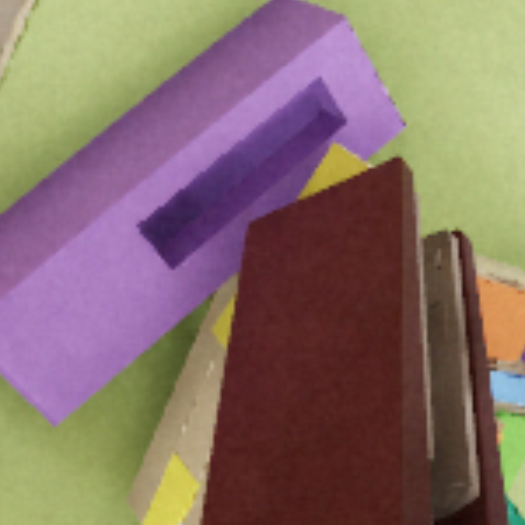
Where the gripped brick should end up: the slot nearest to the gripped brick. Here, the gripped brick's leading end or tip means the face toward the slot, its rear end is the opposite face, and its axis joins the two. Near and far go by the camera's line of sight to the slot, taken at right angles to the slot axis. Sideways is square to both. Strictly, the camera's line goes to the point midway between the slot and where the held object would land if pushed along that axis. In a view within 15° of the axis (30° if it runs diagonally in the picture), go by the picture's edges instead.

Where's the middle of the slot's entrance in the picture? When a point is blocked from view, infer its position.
[245, 172]
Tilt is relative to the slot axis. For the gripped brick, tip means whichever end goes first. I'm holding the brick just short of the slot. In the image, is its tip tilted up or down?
Up
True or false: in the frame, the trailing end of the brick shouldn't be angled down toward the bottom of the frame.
True
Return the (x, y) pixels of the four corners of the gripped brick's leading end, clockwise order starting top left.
[334, 142], [372, 166], [252, 347], [211, 330]
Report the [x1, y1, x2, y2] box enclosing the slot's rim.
[136, 75, 348, 270]
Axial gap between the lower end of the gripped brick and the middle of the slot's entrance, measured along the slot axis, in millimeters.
3.6 mm
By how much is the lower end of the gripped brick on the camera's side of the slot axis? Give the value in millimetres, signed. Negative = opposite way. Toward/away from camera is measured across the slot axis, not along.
-11.4
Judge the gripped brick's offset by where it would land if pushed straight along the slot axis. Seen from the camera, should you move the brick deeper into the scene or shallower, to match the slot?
Shallower
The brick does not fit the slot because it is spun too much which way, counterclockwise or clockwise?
counterclockwise
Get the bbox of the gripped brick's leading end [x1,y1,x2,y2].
[211, 142, 372, 347]
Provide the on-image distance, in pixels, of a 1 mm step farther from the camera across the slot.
6.2
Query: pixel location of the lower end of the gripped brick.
[292, 248]
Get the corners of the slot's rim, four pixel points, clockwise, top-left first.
[136, 226], [320, 75], [348, 122], [171, 270]
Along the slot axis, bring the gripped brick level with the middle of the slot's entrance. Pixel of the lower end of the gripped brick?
[280, 239]
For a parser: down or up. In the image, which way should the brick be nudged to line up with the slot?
up
